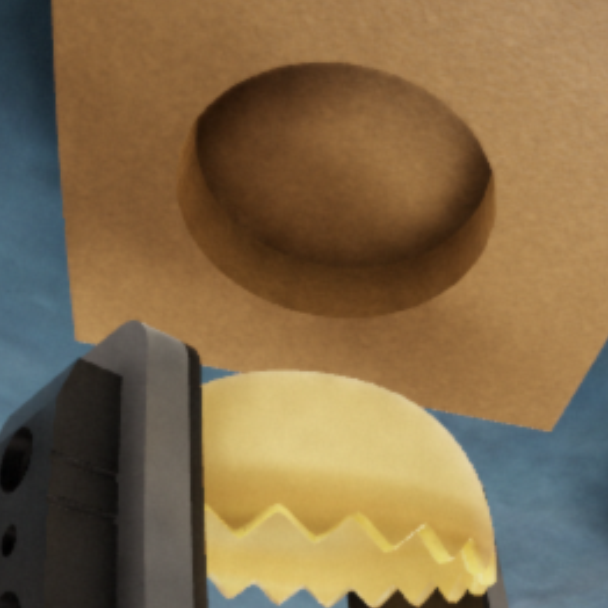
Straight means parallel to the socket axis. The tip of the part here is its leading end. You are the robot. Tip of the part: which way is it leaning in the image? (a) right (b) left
b

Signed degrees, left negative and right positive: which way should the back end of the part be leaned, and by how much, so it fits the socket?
-5°

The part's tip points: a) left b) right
a

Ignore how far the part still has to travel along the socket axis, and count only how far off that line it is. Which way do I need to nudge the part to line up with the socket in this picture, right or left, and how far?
Left, 1.0 mm

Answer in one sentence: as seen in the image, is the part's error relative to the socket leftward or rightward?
Its error is rightward.

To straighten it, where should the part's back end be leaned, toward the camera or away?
It should be leaned toward the camera.

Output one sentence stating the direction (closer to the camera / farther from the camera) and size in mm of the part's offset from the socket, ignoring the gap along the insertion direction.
The part is 2.9 mm farther from the camera.

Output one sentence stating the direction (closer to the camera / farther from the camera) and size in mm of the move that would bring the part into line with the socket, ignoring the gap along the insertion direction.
Move it 2.9 mm closer to the camera.
